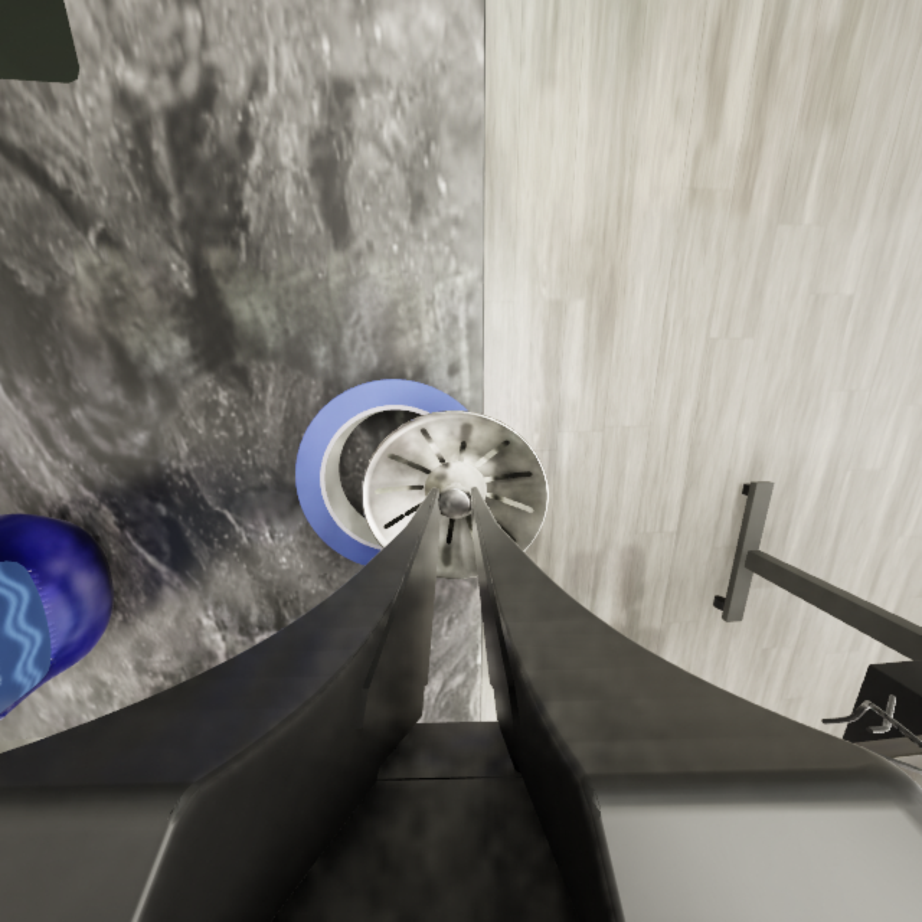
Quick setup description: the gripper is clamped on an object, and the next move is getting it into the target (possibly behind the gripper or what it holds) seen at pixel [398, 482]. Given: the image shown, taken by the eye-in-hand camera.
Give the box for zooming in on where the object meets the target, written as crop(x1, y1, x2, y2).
crop(220, 310, 660, 750)
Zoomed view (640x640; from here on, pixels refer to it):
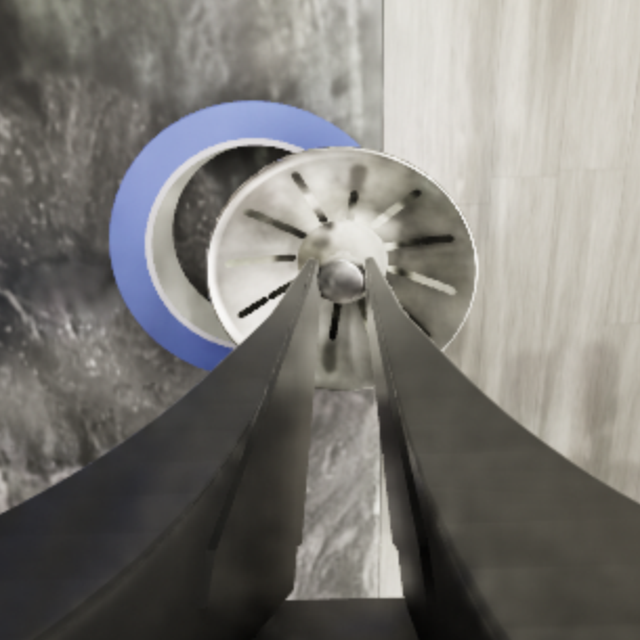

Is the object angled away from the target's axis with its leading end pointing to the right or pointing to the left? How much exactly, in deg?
3 degrees right

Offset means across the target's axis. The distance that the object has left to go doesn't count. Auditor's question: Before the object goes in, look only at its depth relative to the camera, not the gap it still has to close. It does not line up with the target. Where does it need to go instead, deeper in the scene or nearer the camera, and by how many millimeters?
Deeper in the scene, 5.1 mm

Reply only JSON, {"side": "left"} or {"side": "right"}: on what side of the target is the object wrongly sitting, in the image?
{"side": "right"}

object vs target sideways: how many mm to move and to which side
29.4 mm, left

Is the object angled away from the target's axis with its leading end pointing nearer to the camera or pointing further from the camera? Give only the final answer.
Nearer

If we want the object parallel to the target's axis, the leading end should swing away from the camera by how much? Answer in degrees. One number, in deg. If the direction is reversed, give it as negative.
8
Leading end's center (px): [342, 259]
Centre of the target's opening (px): [259, 251]
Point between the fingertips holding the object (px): [339, 265]
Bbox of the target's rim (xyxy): [151, 146, 363, 346]
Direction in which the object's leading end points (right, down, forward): [0.00, -0.35, 0.94]
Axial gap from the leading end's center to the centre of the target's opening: 13.9 mm
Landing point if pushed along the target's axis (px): [340, 247]
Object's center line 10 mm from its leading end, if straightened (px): [344, 268]
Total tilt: 9 degrees
